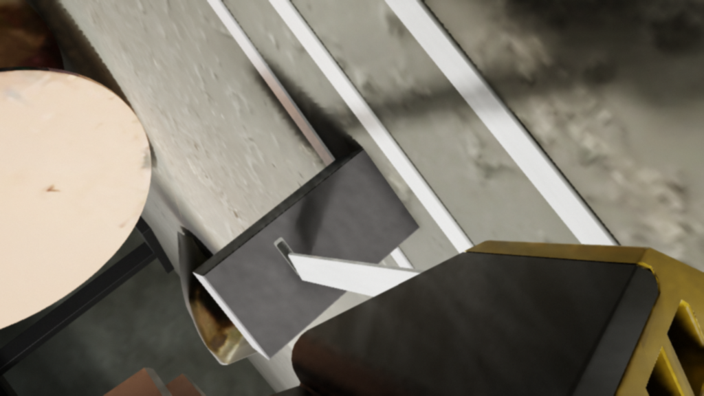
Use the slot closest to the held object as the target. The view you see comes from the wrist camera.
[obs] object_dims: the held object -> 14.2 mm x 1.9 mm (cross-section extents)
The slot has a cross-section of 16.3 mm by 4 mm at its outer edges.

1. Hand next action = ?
Tilt the held object's tail end 5° to the near side, pivoting on its leading end. Roll it 7° counterclockwise, as seen from its tail end. Move the held object 0.0042 m toward the top of the picture and 0.0027 m to the near side. Then guide it straight in.
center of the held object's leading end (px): (296, 266)
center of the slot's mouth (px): (289, 256)
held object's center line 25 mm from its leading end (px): (317, 270)
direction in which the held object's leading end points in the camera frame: [-0.44, 0.03, 0.90]
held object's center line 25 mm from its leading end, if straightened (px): (312, 268)
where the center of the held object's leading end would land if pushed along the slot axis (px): (294, 266)
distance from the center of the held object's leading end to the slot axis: 0.0050 m
